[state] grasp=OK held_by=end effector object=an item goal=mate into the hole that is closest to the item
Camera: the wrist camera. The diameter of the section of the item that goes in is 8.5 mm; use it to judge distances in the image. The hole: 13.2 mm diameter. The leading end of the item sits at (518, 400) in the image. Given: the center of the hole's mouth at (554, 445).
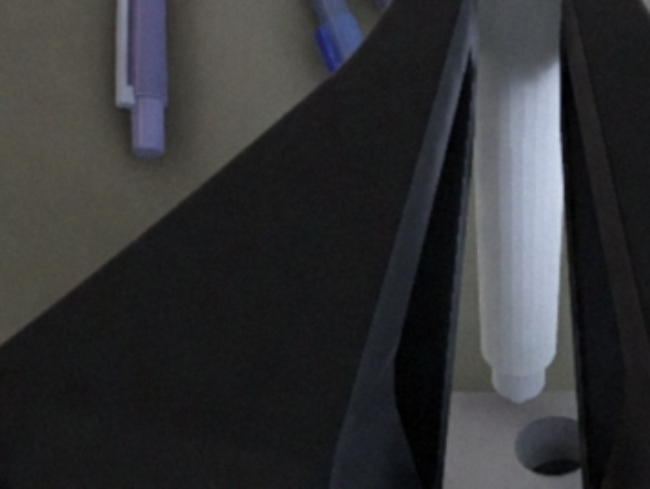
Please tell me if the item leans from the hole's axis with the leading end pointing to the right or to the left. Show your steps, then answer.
Leading end at (518, 400)
50 mm back along its center line: (519, 228)
If it were straight, that would be at (487, 204)
The difference has a component of 27.8 px to the right
At about 7.06 px/mm, that's 27.8 / 7.06 = 3.9 mm
Its tail end leans asin(3.9 / 50) = 4° that way, so its leading end points to the left
Answer: left
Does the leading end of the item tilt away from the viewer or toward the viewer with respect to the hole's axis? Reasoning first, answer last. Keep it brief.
If it were straight, the item would be seen about 36° from end-on
It's seen about 31° from end-on
Its tail end leans 36 - 31 = 5° toward the viewer, so its leading end points away from the viewer
Answer: away
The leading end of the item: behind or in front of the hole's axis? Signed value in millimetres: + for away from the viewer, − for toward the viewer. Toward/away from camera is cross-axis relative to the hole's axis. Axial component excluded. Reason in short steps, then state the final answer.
Leading end at (518, 400), hole at (554, 445)
Gap along the axis ≈ 1.4 mm
Pushed straight in, it lands at (519, 404)
Its miss has a component of 45.3 px away from the viewer
Scale that way ≈ 4.39 px/mm
Offset = 45.3 / 4.39 = 10.3 mm
Answer: 10.3
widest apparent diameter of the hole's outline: 81 px
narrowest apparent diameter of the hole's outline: 60 px
